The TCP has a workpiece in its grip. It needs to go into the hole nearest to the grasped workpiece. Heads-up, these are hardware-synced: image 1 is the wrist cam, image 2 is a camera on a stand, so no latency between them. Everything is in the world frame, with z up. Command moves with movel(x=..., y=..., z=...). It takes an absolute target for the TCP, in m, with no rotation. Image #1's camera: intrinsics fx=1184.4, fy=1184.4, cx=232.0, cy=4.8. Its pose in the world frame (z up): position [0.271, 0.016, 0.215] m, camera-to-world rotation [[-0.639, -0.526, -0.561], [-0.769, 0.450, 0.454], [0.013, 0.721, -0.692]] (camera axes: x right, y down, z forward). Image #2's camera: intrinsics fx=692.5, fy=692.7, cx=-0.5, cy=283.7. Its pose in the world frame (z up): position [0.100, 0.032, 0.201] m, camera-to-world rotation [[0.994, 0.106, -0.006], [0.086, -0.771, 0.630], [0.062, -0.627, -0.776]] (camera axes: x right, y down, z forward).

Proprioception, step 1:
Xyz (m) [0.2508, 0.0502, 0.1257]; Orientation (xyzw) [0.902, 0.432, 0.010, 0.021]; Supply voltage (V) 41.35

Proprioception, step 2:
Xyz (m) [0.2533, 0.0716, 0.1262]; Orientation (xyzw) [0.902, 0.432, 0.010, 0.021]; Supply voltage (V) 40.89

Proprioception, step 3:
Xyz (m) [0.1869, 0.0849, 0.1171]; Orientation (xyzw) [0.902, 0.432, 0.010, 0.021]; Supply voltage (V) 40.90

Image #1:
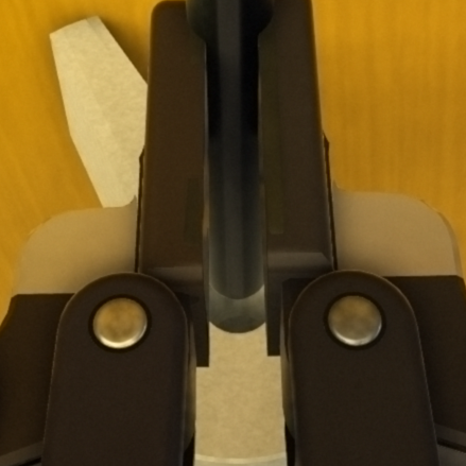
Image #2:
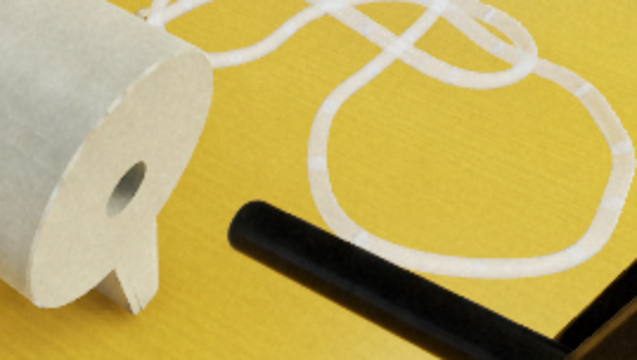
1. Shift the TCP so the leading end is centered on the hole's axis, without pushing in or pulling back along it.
movel(x=0.1871, y=0.0852, z=0.1085)
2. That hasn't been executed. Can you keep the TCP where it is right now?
movel(x=0.1869, y=0.0849, z=0.1171)
